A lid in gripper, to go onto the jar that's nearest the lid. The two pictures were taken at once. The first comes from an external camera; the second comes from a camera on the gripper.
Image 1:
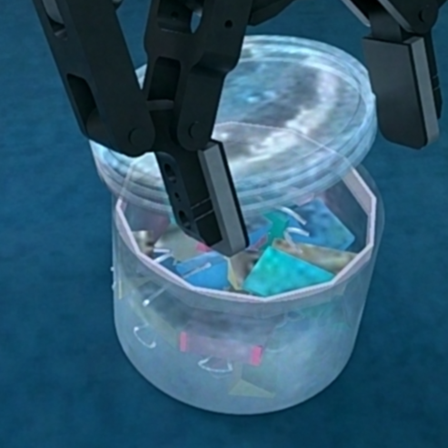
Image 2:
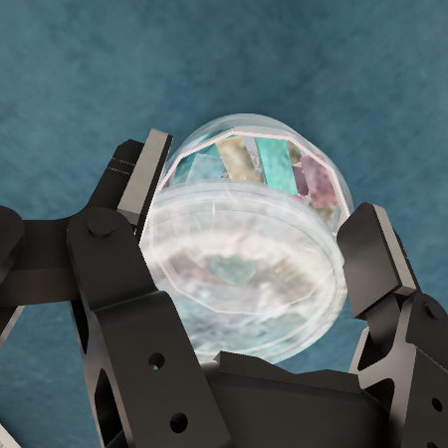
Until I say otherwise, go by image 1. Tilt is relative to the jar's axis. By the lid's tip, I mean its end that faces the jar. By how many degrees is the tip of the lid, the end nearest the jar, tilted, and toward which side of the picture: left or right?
12.6° to the right
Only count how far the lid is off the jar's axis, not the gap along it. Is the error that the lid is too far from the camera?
Yes
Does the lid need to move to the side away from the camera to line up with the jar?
No
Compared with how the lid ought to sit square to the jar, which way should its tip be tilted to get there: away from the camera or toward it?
Away from the camera
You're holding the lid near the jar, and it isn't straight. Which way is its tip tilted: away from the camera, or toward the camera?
toward
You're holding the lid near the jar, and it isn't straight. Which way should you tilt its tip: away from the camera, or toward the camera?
away
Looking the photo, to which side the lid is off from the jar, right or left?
Left
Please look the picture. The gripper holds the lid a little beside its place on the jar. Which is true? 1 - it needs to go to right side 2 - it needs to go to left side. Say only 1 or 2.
1
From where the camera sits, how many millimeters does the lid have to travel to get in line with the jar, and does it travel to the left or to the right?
7.3 mm, to the right
